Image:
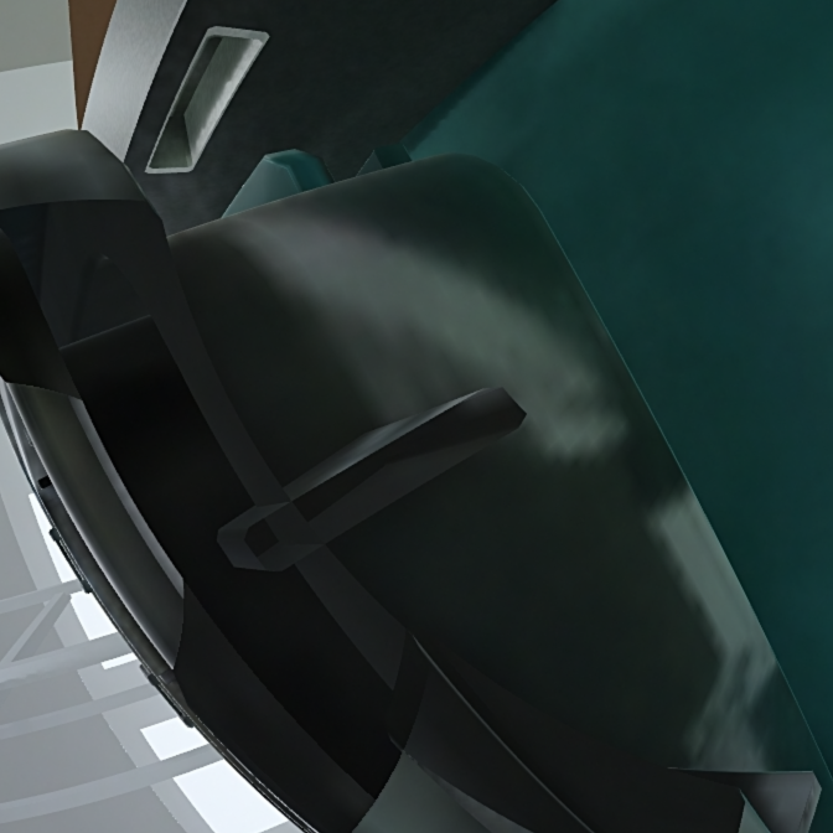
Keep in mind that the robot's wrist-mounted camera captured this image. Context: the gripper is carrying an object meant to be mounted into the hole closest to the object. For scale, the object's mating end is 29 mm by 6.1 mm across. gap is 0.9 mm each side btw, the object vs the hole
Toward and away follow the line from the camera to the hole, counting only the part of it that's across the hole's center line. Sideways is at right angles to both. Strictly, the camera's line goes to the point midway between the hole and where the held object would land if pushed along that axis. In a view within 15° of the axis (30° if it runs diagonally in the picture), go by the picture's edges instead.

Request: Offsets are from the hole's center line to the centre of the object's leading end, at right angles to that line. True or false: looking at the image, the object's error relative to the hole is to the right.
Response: True
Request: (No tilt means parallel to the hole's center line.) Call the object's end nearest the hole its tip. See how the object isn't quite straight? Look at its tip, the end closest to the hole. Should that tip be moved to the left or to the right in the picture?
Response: Right
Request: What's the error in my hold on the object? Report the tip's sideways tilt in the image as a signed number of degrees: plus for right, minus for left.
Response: -10.4°
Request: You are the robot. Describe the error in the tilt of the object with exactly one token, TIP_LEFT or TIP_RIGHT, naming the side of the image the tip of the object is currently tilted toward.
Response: TIP_LEFT
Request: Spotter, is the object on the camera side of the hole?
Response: No
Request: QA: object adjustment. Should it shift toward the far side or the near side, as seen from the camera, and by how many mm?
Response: Near side, 5 mm
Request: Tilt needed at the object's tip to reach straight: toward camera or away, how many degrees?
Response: Away, 5.7°
